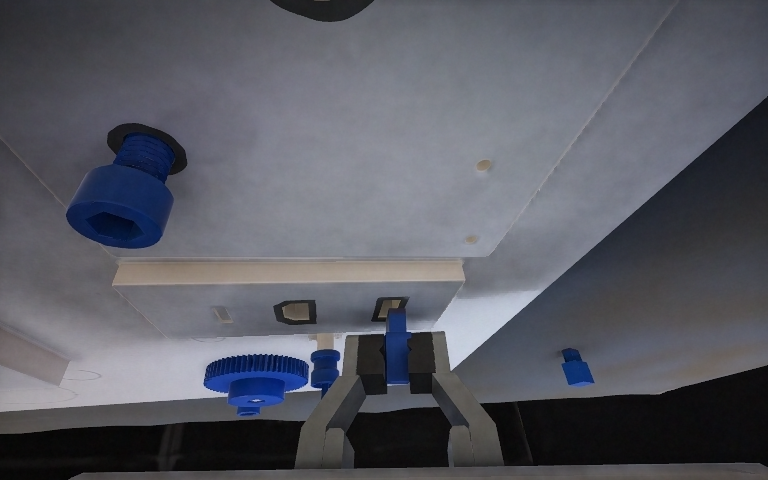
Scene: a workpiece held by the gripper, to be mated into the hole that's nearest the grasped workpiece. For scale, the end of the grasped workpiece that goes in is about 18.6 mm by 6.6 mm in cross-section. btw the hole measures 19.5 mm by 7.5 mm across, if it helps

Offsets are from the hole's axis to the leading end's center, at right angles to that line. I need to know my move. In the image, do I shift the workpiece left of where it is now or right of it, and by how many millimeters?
Left of it, 2.2 mm

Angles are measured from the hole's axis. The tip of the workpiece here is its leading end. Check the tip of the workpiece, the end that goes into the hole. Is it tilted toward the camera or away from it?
Toward the camera

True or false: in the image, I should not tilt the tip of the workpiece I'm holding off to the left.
False

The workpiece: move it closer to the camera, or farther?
Closer
